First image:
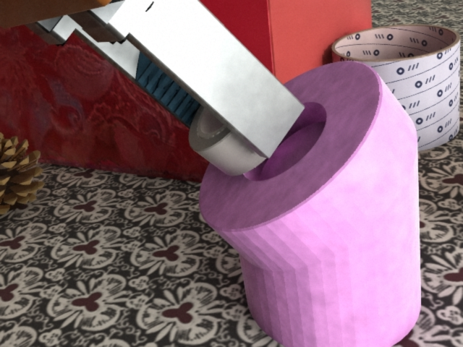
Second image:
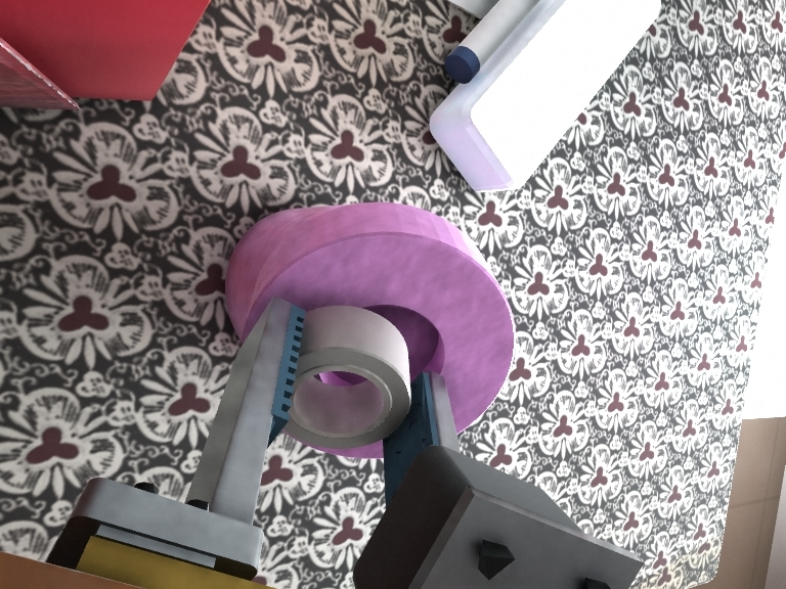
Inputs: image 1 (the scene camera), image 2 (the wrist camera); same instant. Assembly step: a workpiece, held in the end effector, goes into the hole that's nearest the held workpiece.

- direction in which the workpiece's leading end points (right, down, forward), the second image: [-0.02, -0.58, 0.81]
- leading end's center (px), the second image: (342, 357)
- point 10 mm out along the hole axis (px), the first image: (267, 123)
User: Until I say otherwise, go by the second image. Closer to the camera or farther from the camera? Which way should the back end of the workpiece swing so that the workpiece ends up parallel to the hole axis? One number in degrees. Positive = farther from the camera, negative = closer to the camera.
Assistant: -6
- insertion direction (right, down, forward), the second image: [-0.10, -0.48, 0.87]
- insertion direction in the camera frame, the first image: [0.63, 0.63, 0.45]
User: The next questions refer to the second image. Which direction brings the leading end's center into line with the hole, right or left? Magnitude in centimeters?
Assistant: 1.2 cm right
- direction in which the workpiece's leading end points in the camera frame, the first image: [0.71, 0.53, 0.47]
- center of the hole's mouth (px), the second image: (381, 360)
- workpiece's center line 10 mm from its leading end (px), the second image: (340, 380)
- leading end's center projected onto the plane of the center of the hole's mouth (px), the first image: (262, 141)
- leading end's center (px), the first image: (255, 134)
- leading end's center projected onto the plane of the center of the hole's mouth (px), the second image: (342, 349)
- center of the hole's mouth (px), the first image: (282, 140)
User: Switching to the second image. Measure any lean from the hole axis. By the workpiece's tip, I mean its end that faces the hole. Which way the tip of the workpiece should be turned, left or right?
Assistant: It should be turned to the left.
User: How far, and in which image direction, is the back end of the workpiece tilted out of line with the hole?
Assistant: 4° to the left
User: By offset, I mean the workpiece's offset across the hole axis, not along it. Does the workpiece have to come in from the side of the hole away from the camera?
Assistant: No
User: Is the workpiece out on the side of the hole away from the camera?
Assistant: No
